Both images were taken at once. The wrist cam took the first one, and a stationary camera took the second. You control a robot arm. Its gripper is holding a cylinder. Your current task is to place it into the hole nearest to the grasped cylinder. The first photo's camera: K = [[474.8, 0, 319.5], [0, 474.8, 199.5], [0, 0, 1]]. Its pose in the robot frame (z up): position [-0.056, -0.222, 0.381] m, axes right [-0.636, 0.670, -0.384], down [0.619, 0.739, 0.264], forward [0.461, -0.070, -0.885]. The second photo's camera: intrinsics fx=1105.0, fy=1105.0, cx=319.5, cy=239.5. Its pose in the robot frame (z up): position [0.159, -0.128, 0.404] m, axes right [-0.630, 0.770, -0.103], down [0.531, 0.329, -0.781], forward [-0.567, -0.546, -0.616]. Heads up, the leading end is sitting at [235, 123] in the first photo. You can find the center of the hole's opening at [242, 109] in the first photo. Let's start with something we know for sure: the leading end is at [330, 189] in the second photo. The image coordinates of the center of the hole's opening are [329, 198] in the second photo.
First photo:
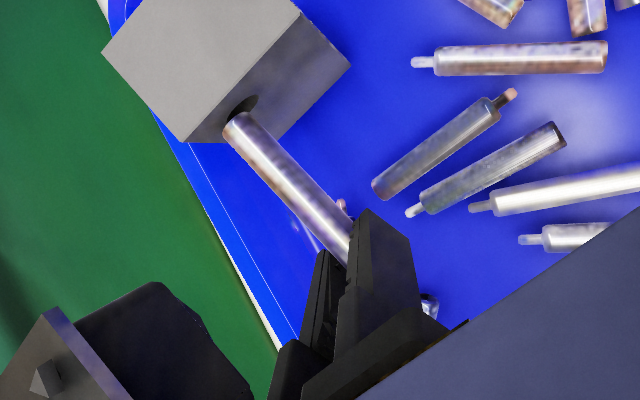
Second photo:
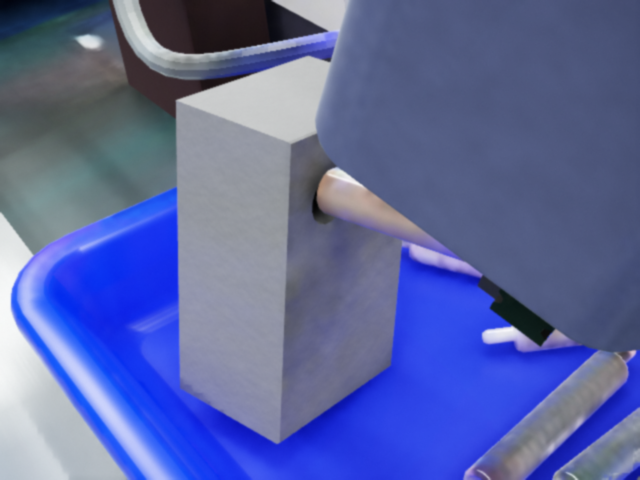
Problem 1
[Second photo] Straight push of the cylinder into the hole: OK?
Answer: No. Tilt the cylinder's tail end 3° toward the bottom of the picture, pivoting on its leading end. Move the cylinder 2 mm toward the bottom of the picture and 5 mm away from the viewer. Then push it straight in.
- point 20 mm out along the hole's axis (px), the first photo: [286, 157]
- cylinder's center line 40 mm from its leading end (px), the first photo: [327, 221]
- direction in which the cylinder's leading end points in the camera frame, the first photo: [-0.68, -0.72, 0.11]
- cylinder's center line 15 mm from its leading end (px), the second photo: [385, 207]
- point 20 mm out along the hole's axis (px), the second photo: [400, 226]
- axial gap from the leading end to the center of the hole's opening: 3 mm
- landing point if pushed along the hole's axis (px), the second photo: [320, 186]
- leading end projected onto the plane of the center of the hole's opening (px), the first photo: [229, 117]
